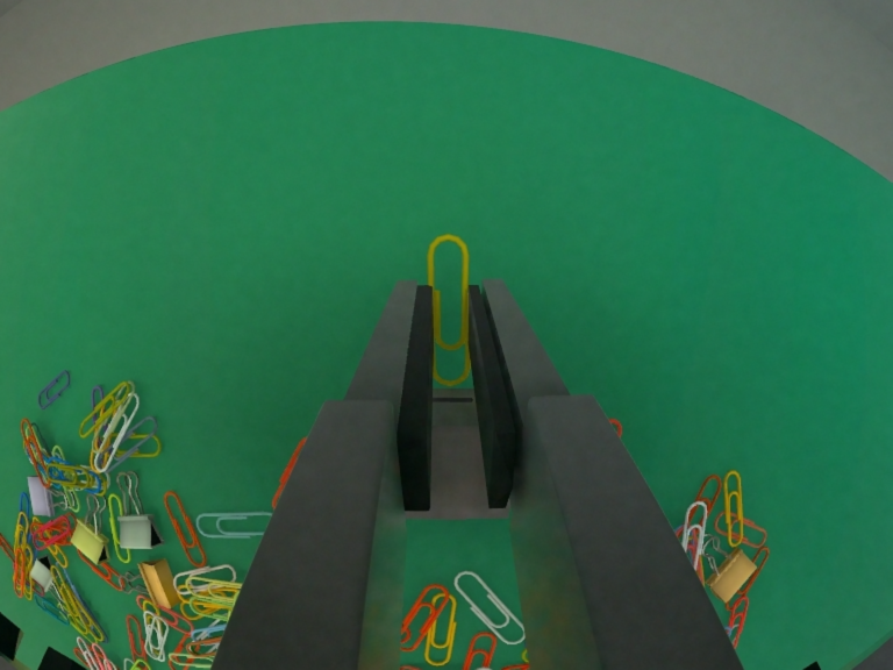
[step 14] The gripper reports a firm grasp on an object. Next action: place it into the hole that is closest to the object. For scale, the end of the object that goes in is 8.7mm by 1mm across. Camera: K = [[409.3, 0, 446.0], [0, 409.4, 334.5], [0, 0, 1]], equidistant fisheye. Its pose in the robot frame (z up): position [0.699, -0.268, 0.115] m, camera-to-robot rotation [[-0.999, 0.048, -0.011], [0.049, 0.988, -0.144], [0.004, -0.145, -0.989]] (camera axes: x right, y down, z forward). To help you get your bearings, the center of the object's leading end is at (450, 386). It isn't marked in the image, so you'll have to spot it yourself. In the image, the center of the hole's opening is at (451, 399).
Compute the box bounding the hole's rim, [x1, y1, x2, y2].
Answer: [429, 397, 473, 402]
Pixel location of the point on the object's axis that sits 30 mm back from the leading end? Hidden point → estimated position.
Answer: (450, 248)
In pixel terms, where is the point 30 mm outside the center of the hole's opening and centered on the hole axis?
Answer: (453, 260)
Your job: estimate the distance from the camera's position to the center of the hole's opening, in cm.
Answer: 8.8 cm
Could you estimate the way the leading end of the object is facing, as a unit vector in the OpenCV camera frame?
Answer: [0.00, 0.91, 0.41]
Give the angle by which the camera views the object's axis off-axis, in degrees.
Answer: 59°
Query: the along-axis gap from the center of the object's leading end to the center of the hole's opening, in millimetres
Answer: 1.8 mm
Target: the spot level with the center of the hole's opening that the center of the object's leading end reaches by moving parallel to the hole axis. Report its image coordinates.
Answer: (450, 392)
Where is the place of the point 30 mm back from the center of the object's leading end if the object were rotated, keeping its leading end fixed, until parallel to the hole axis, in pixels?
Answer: (452, 248)
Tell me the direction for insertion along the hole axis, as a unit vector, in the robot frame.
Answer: [0.05, 0.85, -0.53]
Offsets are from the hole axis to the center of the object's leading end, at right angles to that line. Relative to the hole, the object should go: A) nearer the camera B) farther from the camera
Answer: A
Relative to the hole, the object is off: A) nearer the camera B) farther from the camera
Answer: B
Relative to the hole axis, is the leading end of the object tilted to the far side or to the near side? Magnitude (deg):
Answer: Far side, 1°
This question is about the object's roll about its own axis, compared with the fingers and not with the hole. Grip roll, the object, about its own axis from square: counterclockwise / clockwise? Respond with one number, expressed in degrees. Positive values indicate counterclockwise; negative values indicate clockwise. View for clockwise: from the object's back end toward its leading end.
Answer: -2
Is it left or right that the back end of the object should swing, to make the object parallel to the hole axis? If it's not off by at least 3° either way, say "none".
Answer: none
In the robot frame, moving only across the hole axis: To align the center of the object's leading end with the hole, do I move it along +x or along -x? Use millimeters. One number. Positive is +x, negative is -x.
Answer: -0.2
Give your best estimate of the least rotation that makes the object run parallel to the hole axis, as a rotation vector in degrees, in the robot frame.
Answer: [1, 0, -1]
